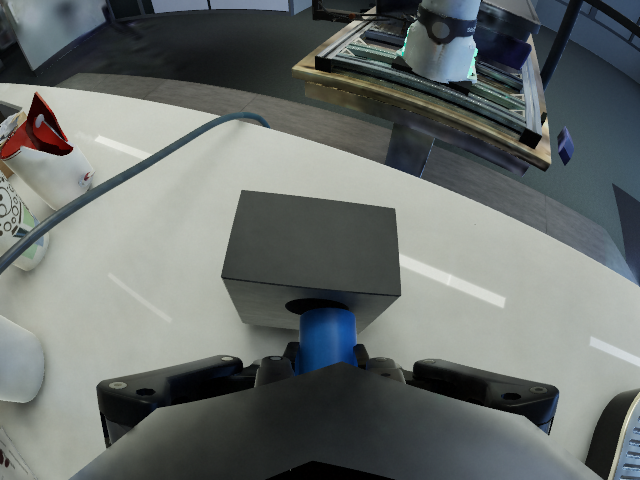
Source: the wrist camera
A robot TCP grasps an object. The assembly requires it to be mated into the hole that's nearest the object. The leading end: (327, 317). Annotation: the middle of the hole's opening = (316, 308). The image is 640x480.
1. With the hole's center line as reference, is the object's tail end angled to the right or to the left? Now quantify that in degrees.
Right, 3 deg
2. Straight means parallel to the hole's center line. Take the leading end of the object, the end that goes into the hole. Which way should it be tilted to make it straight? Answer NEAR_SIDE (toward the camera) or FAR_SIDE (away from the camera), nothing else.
NEAR_SIDE
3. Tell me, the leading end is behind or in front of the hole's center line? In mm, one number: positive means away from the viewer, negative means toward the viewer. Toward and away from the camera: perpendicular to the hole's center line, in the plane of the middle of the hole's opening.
1.5
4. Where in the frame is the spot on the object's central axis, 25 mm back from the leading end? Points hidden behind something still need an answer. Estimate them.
(327, 360)
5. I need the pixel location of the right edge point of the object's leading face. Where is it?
(355, 317)
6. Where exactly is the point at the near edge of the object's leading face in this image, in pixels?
(328, 306)
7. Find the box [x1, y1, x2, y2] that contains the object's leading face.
[299, 307, 355, 327]
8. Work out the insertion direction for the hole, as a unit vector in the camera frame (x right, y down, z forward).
[0.06, -0.86, 0.50]
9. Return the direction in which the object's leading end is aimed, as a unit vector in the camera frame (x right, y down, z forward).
[0.00, -0.81, 0.59]
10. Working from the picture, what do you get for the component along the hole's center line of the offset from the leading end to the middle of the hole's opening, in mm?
4.5 mm
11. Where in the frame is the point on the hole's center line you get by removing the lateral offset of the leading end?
(316, 316)
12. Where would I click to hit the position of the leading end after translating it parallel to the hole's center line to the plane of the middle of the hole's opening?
(327, 310)
